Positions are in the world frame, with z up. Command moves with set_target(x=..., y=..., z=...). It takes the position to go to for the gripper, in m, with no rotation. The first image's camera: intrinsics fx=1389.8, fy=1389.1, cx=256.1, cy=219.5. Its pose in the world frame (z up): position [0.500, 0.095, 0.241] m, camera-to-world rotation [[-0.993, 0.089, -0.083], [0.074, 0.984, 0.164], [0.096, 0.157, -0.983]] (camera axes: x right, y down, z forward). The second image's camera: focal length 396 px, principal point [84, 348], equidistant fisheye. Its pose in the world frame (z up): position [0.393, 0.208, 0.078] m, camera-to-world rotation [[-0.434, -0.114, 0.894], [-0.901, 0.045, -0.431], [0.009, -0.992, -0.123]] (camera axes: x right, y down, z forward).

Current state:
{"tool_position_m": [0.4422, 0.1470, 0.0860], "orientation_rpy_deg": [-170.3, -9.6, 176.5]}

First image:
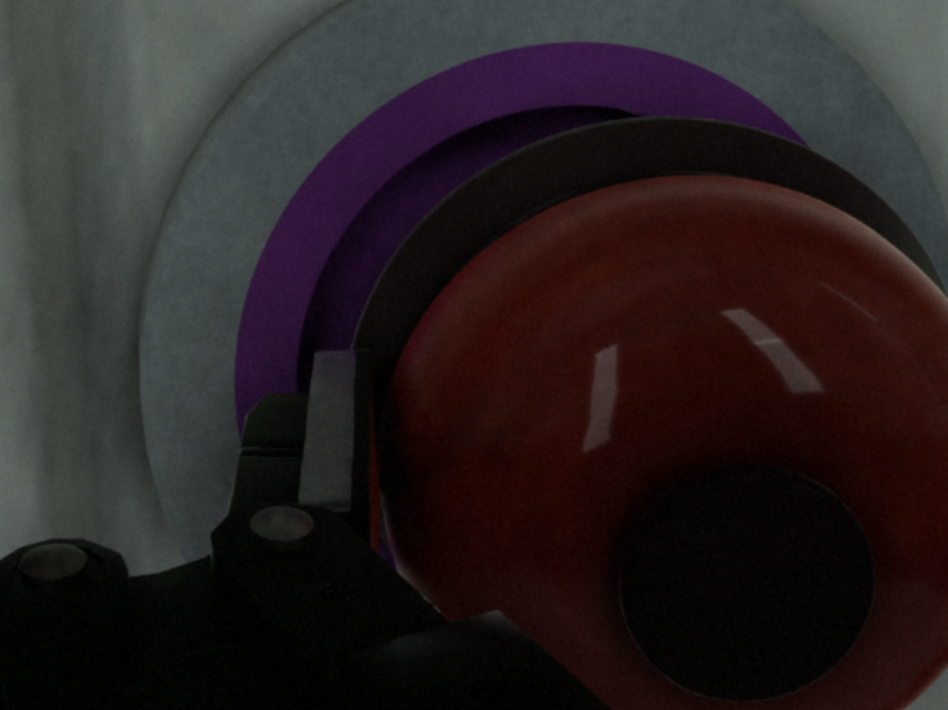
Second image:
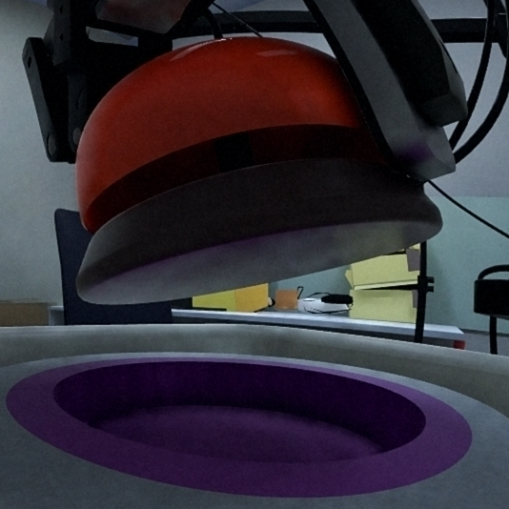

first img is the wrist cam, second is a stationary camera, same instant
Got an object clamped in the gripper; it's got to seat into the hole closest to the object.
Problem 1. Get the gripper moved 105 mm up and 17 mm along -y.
set_target(x=0.4422, y=0.1300, z=0.1910)
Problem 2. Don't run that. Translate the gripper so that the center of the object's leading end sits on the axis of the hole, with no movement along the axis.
set_target(x=0.4447, y=0.1493, z=0.0860)
